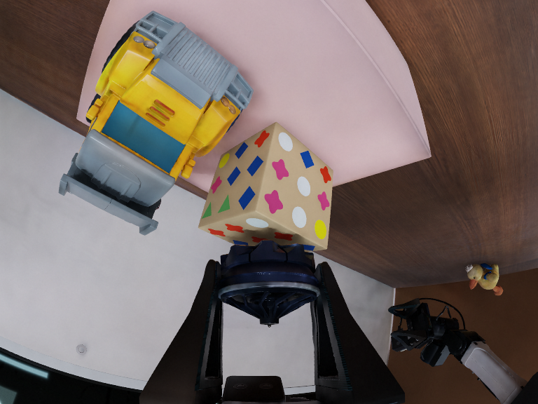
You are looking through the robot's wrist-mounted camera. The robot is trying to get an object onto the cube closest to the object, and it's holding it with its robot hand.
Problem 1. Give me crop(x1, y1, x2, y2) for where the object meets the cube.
crop(110, 110, 390, 390)
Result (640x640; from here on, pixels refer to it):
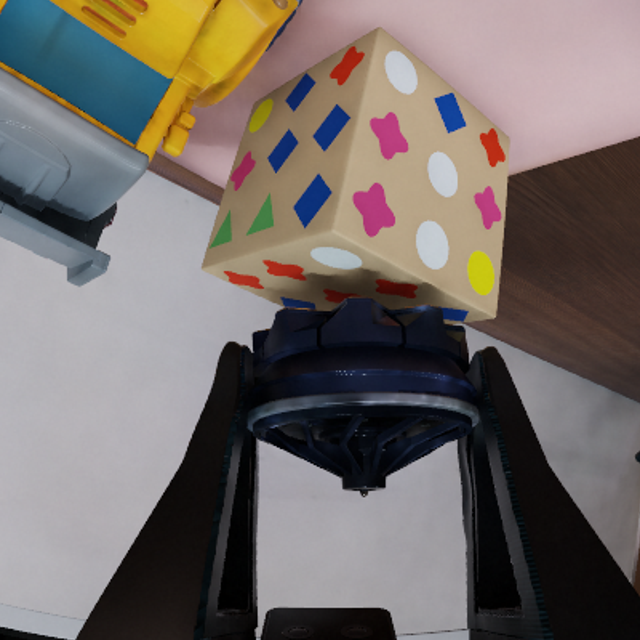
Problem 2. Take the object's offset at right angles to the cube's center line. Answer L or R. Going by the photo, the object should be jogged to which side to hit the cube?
L
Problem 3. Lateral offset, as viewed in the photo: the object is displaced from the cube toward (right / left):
Right
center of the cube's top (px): (343, 298)
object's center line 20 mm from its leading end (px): (360, 416)
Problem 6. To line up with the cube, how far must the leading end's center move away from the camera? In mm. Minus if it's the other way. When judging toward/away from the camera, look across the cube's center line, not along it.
7.9
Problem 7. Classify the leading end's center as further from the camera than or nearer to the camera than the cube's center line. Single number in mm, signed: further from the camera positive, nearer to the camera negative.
-7.9
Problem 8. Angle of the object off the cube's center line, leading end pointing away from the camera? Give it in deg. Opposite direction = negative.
6.1
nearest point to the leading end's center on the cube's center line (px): (335, 336)
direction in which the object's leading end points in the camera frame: [-0.02, -0.85, 0.52]
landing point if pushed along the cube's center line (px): (366, 293)
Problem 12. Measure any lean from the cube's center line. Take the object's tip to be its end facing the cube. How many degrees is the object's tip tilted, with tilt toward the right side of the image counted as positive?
-11.1°
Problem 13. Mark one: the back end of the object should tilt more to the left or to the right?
left
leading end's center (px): (358, 332)
